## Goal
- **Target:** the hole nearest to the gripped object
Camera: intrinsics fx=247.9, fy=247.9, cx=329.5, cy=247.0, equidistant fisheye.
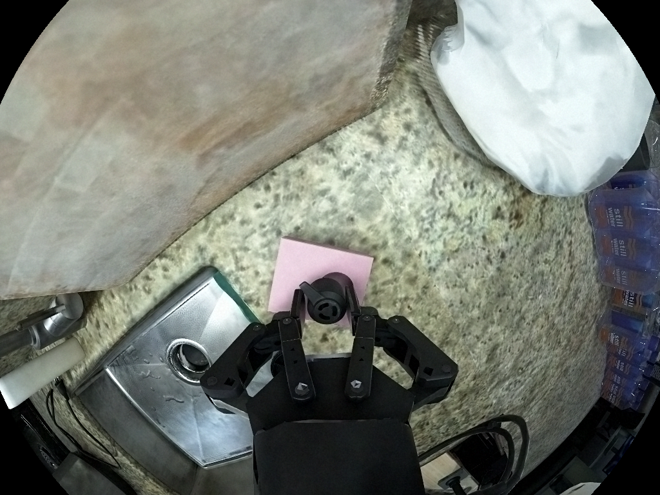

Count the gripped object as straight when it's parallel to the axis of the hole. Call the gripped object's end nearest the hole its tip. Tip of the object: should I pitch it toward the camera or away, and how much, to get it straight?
Away, 8.4°
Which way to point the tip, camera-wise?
Away from the camera.
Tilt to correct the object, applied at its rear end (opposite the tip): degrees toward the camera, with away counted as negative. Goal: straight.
8.4°
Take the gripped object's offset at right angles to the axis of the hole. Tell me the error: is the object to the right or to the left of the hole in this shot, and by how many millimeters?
To the left, 9.7 millimeters
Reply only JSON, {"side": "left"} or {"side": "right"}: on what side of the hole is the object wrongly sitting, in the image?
{"side": "left"}
